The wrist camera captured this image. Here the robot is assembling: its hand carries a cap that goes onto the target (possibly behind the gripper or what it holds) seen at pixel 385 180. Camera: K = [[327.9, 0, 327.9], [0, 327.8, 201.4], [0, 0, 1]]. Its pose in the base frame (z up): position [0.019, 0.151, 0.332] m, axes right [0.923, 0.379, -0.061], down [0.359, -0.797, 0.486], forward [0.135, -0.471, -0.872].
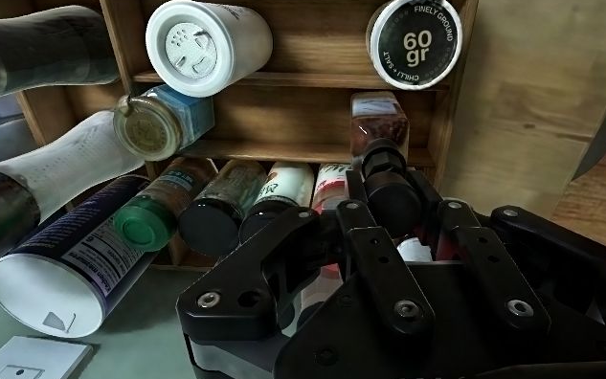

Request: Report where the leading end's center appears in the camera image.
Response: (384, 196)
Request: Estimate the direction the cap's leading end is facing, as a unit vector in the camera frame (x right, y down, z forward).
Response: [-0.03, -0.36, 0.93]
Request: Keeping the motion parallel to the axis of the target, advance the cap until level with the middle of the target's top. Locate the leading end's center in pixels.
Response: (381, 181)
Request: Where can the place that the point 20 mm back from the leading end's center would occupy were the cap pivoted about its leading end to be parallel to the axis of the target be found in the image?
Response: (388, 218)
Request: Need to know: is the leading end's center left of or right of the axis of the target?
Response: left
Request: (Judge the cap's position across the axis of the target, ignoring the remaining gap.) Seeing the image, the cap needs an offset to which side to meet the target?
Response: The right
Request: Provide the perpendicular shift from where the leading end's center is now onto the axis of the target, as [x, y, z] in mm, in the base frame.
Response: [2.0, 1.4, 0.0]
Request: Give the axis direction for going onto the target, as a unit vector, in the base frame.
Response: [0.00, 0.00, -1.00]
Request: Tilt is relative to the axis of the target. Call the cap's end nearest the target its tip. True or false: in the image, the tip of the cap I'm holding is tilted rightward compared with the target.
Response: False
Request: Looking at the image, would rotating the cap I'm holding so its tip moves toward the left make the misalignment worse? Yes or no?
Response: Yes
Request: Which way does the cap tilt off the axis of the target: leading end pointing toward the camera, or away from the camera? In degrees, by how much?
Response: away, 6 deg
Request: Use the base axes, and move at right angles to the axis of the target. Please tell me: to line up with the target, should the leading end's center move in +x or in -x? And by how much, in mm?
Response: +x, 2.0 mm
